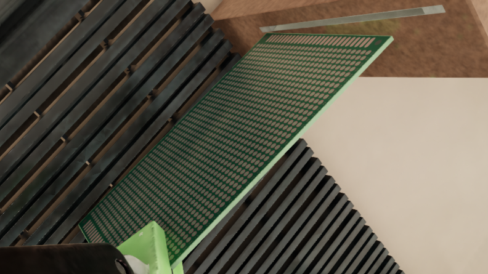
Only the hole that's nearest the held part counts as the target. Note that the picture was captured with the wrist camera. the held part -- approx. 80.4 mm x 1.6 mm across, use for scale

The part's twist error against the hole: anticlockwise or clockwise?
The twist error is anticlockwise.
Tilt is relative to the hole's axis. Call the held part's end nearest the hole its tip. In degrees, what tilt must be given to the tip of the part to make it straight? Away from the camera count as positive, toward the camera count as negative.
+7.2°
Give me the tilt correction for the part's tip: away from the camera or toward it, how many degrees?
Away from the camera, 7.2°
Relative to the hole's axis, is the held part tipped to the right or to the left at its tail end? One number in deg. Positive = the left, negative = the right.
+3.8
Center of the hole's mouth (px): [334, 21]
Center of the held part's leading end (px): [319, 35]
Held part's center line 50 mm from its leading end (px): [230, 126]
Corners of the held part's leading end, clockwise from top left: [266, 32], [392, 35], [394, 39], [268, 35]
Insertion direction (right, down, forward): [0.64, -0.74, 0.20]
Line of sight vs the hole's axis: 56.5°
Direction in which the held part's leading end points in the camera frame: [0.70, -0.71, 0.08]
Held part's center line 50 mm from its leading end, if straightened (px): [240, 129]
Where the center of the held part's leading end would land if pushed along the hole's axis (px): [333, 19]
